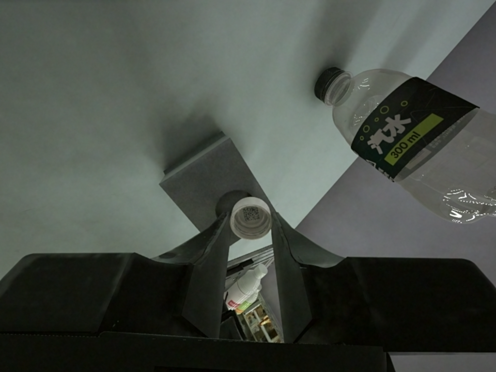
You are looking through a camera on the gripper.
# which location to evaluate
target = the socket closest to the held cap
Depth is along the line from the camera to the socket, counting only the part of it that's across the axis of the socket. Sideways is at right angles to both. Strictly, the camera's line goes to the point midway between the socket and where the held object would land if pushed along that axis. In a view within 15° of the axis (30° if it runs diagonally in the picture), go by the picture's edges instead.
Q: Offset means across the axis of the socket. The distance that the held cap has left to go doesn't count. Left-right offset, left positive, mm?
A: -9.4 mm
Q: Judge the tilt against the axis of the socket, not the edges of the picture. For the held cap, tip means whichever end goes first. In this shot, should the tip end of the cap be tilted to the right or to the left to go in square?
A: It should be tilted to the left.
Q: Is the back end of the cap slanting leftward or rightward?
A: It slants leftward.
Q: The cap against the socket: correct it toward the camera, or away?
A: toward the camera
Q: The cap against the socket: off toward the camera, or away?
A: away
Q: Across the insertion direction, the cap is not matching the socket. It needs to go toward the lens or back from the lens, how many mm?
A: Toward the lens, 4.2 mm.
